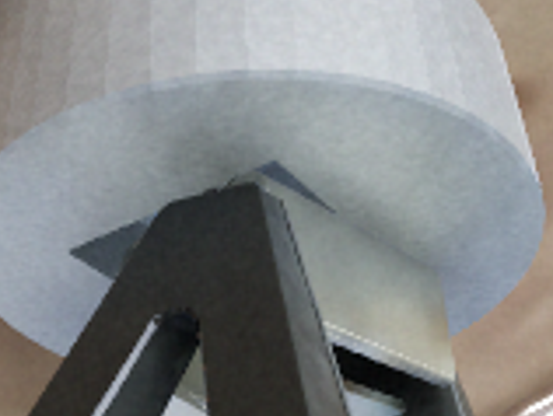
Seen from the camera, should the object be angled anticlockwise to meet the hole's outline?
No
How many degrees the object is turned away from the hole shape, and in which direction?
11° counterclockwise
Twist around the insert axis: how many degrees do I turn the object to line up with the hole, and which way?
11°, clockwise
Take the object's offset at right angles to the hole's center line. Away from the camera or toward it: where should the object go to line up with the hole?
Away from it
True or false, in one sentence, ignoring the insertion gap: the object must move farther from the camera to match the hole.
True, it must move farther from the camera.
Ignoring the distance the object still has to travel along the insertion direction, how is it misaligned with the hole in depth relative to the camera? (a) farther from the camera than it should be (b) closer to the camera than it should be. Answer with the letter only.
b
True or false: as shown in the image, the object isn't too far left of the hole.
True
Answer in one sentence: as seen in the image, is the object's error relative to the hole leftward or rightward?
Its error is rightward.
